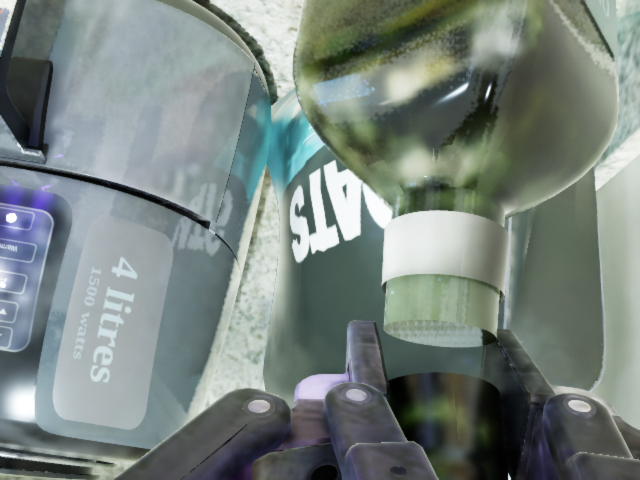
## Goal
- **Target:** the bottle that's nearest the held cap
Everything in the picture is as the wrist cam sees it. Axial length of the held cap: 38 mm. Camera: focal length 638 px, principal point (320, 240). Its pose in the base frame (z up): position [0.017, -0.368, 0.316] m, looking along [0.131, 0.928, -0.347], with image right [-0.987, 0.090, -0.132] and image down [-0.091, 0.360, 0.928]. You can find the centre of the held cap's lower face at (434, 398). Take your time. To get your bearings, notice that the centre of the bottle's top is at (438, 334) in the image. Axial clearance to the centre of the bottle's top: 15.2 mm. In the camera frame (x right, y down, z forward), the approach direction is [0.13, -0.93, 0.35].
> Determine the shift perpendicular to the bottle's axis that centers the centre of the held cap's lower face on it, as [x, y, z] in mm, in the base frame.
[0.2, -2.2, 0.0]
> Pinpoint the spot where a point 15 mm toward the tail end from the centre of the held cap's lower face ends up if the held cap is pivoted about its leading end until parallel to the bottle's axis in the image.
(430, 464)
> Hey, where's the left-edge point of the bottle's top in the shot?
(382, 329)
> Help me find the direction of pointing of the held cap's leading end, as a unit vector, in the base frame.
[0.10, 0.25, -0.96]
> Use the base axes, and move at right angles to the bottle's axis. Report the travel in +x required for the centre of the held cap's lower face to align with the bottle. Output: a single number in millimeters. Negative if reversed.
0.2
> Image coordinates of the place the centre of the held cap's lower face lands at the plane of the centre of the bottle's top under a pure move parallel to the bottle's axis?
(438, 336)
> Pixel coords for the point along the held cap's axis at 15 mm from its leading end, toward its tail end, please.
(438, 462)
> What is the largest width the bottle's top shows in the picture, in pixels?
114 px
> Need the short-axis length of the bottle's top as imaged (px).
26 px
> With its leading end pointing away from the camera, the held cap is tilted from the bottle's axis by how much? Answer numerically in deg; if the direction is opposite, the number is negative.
14
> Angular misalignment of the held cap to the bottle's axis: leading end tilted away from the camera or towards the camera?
Away
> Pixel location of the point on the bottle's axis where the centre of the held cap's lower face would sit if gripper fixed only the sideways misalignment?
(434, 397)
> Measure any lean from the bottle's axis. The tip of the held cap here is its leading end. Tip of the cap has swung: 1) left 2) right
1
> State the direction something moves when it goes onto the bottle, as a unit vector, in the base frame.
[0.00, 0.00, -1.00]
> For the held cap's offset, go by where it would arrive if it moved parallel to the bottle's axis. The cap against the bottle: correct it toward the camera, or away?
toward the camera
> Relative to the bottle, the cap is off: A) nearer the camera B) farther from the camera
B
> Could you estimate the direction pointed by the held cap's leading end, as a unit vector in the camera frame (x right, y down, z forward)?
[0.05, -0.81, 0.58]
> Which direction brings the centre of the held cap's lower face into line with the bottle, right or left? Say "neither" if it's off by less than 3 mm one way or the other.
neither
